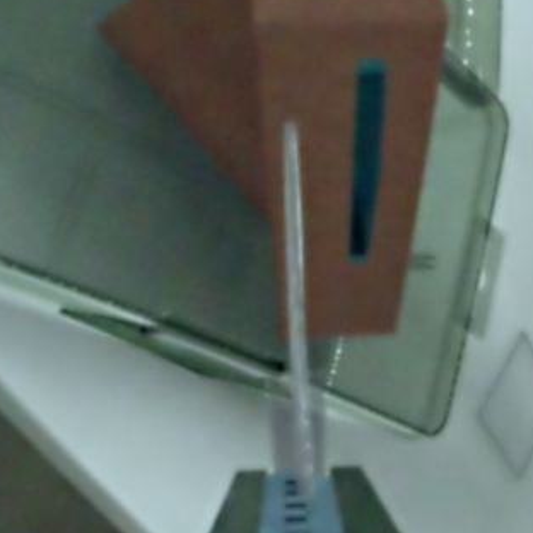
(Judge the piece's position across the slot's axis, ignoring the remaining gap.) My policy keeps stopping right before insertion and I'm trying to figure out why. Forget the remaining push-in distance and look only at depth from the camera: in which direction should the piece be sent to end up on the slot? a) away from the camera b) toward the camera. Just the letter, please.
a

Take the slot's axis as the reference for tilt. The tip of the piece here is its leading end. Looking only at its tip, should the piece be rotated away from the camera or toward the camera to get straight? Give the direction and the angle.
Toward the camera, 10°

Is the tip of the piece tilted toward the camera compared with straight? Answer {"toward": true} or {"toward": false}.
{"toward": false}

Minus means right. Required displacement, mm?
-14.4 mm
